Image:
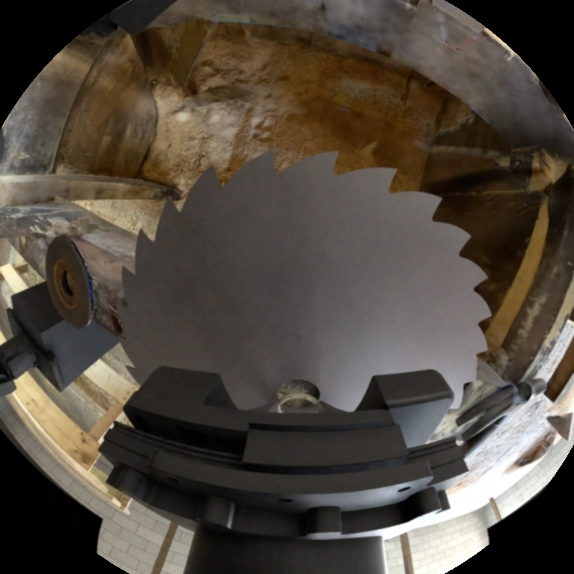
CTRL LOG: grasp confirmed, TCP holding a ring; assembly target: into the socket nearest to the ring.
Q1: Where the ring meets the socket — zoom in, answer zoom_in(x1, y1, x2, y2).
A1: zoom_in(240, 360, 340, 460)
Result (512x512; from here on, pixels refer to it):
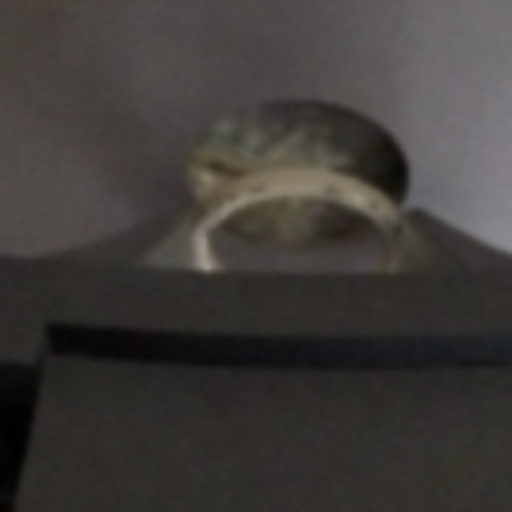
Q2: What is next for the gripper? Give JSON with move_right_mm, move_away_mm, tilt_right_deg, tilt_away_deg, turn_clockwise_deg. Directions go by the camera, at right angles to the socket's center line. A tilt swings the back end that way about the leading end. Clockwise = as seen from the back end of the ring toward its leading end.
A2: {"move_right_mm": -0.4, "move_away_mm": -9.3, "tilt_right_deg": -1, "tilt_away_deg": -3, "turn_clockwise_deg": 0}
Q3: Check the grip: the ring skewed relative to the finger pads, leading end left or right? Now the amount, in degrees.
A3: Can't tell exactly from this view: somewhere between 20 deg left and 17 deg right. I'd look again from closer, or from another side.
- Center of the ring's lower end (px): (297, 238)
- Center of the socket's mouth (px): (298, 181)
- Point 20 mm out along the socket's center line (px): (291, 290)
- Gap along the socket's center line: 3 mm
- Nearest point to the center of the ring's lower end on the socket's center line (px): (297, 193)
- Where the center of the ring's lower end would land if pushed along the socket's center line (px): (298, 225)
